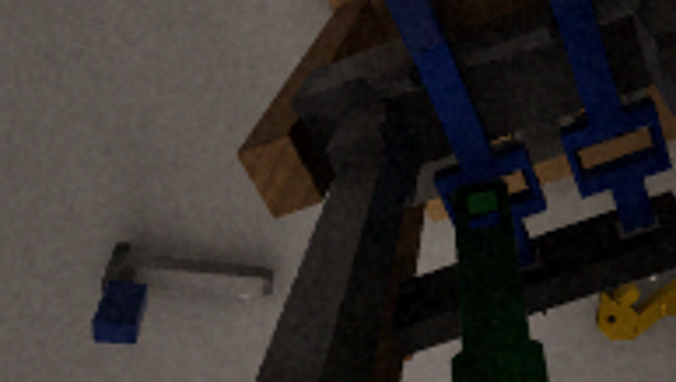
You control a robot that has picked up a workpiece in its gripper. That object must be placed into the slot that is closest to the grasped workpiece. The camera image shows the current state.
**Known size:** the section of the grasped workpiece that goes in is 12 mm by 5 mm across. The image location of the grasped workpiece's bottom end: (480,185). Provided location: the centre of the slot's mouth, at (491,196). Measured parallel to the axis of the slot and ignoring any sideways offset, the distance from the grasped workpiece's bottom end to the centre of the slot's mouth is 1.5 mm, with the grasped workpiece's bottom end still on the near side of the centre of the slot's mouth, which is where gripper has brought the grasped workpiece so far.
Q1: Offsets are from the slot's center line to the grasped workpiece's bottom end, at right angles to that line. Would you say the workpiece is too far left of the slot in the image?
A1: Yes

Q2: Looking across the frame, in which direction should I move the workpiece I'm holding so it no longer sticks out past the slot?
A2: To the right.

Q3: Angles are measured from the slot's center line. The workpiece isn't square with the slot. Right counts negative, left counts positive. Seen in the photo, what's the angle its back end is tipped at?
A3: -3°

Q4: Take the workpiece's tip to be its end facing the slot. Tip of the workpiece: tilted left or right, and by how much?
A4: Left by 3°

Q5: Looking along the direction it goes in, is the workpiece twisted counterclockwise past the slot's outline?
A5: No.

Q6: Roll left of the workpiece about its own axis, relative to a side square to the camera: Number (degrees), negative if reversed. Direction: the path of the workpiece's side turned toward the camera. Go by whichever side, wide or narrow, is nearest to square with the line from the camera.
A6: 5

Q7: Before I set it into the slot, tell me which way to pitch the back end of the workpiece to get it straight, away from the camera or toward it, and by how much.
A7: Toward the camera by 9°

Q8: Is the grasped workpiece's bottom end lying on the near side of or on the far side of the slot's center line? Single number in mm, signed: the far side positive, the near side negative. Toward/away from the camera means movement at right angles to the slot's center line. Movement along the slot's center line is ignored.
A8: -3

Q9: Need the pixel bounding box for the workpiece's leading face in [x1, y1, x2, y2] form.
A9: [456, 175, 503, 195]

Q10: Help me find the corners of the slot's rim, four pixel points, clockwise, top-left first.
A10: (449,195), (522,169), (533,197), (461,222)

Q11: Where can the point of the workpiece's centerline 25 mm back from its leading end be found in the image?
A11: (487,251)

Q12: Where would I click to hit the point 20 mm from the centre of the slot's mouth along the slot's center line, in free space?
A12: (492,235)

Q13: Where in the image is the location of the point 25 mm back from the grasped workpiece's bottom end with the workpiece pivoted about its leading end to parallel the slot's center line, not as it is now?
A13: (480,234)

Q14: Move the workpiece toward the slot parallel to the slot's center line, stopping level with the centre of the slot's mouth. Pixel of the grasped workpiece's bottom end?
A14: (480,182)
